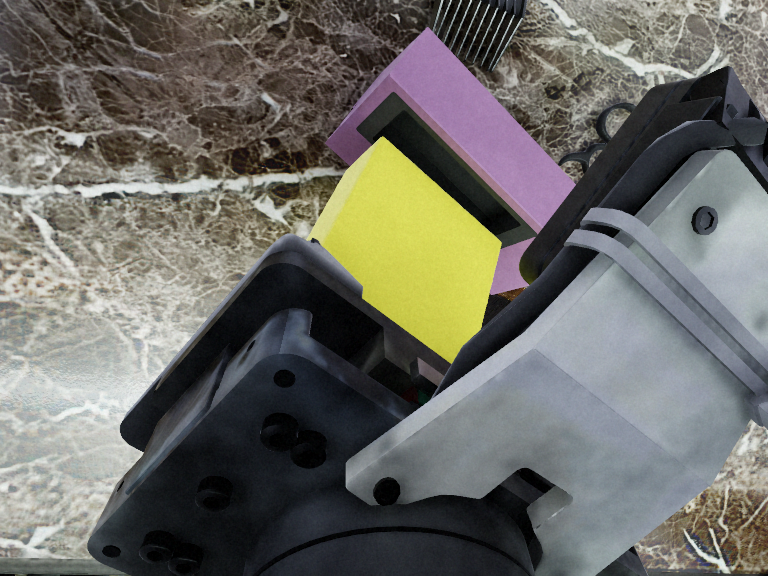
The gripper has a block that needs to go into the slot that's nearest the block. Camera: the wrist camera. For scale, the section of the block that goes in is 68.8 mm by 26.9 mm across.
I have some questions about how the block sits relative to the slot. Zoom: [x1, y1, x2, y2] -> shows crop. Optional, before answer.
[260, 50, 550, 340]
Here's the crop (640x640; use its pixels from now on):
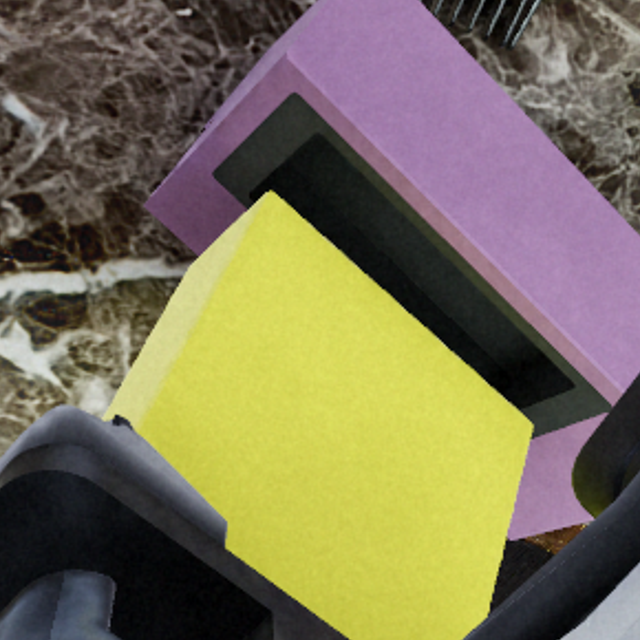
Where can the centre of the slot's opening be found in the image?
(410, 290)
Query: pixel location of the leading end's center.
(364, 344)
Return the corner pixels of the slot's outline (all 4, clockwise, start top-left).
(246, 195), (318, 130), (577, 387), (487, 422)
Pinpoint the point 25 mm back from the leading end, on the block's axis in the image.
(328, 433)
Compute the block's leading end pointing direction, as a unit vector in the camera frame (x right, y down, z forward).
[0.30, -0.73, 0.61]
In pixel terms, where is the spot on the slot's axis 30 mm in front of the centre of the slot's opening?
(339, 400)
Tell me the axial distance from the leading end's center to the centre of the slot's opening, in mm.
14.5 mm
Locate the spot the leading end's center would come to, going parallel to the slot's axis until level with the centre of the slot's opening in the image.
(397, 293)
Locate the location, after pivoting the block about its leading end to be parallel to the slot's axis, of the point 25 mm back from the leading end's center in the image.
(302, 439)
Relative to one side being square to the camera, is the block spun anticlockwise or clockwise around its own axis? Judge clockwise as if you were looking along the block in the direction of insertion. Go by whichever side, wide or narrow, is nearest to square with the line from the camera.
Clockwise
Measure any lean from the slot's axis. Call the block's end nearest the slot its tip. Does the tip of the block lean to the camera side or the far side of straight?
It leans to the far side, by 13°.
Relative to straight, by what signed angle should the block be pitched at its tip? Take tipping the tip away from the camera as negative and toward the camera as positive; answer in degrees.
+13°
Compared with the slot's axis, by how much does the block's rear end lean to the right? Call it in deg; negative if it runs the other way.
8
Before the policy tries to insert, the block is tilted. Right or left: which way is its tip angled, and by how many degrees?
Left, 8 degrees
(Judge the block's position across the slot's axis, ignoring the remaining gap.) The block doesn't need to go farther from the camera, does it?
No, it doesn't.
